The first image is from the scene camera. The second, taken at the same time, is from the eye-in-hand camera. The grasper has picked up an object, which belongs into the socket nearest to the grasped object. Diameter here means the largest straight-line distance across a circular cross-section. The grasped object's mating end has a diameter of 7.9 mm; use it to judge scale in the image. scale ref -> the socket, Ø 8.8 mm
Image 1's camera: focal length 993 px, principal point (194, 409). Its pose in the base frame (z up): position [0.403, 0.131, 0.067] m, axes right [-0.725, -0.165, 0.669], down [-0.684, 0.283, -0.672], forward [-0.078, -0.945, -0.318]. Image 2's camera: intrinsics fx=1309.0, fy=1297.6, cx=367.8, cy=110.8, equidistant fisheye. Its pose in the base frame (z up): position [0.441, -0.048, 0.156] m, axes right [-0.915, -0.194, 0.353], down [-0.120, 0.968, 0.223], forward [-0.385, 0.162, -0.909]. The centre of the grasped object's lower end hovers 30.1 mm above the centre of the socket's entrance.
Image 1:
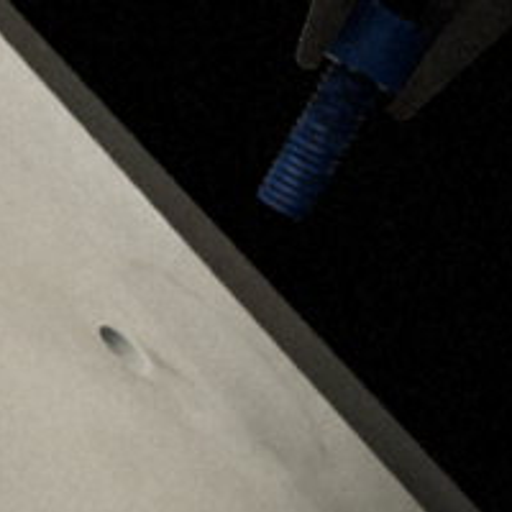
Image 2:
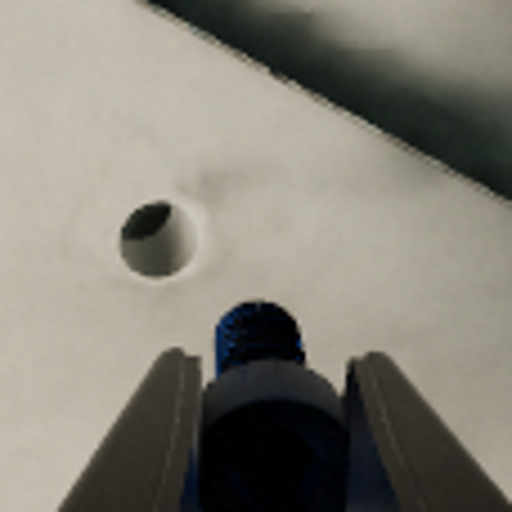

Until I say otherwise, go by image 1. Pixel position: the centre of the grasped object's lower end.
(280, 207)
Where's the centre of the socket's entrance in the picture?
(124, 347)
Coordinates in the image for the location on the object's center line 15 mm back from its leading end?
(338, 107)
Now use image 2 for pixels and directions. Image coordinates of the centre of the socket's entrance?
(159, 240)
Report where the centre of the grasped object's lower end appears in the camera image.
(256, 338)
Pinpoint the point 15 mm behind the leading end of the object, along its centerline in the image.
(265, 404)
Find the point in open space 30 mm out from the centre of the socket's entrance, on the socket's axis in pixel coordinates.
(228, 343)
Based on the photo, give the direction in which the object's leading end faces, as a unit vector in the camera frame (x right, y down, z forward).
[-0.13, -0.19, 0.97]
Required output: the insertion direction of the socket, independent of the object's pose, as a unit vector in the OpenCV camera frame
[-0.35, -0.22, 0.91]
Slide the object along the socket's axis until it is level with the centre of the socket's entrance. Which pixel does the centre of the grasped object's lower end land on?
(182, 236)
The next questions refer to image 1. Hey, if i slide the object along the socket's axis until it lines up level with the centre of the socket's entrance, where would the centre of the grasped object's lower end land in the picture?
(137, 358)
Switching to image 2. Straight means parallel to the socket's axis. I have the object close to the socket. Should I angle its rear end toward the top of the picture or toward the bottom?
Bottom
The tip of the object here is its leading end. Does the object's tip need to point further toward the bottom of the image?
No
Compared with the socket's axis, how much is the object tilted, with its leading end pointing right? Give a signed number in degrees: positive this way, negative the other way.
13
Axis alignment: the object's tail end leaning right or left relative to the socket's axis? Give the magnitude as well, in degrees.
13° left
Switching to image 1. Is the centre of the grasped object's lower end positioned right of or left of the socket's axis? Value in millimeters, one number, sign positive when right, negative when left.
2.5
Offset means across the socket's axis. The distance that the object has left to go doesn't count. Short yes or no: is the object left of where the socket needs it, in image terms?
No
